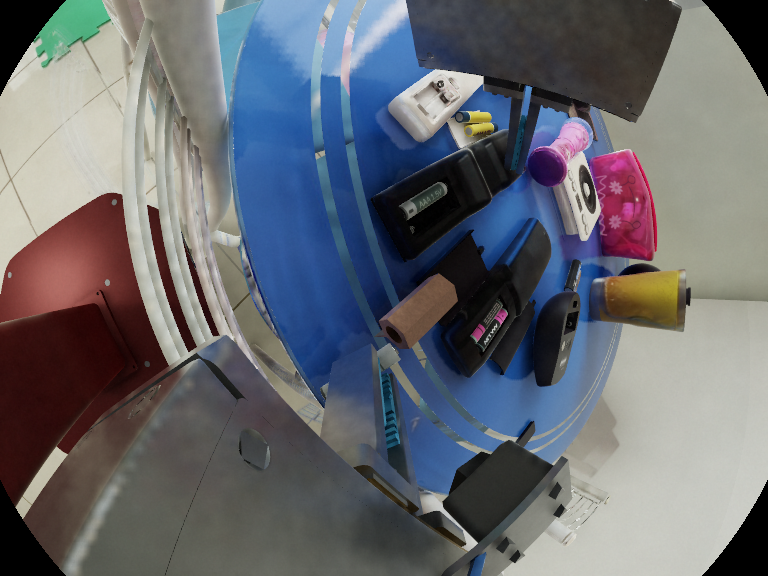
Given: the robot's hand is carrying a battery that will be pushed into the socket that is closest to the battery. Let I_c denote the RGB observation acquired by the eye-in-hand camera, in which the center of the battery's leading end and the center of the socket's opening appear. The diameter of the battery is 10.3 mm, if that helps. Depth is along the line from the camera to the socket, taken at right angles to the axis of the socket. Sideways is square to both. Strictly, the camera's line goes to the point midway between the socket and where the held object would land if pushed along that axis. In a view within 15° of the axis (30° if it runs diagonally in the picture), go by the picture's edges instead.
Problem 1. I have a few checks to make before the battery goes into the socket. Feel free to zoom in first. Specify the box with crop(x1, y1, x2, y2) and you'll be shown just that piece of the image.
crop(350, 310, 450, 410)
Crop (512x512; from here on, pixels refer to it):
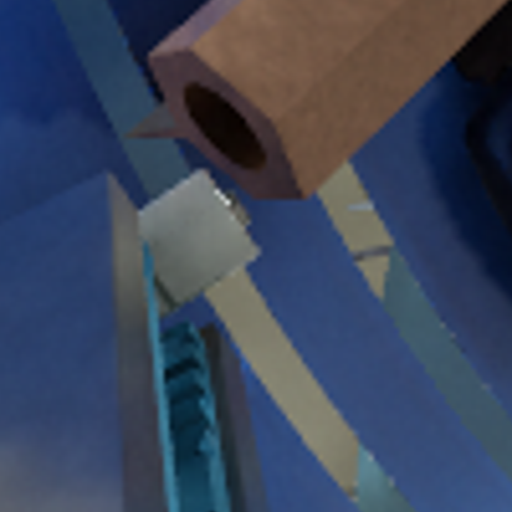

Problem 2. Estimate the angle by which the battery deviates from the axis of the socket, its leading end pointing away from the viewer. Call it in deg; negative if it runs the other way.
-19

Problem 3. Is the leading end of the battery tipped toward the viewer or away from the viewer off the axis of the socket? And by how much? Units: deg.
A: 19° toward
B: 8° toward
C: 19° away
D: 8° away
A

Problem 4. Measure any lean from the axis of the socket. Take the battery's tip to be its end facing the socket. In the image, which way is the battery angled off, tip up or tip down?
Tip down

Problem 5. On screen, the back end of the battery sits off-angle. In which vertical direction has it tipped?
Up

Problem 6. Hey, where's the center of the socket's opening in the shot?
[223, 127]

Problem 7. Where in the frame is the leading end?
[241, 204]

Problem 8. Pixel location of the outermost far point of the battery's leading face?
[241, 206]

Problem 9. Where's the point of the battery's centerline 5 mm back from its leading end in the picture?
[199, 232]

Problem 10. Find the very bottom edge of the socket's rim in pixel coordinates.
[263, 169]

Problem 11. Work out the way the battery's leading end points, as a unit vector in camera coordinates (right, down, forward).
[0.83, -0.55, 0.09]

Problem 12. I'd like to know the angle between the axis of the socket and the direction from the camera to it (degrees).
69

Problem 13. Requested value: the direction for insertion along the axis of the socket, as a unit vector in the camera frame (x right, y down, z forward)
[0.70, -0.57, 0.43]

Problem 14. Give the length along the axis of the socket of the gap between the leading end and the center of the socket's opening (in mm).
5.9

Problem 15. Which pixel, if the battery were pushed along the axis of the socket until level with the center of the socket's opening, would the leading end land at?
[281, 166]

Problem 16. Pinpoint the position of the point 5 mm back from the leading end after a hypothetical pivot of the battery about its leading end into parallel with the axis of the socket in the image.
[206, 237]
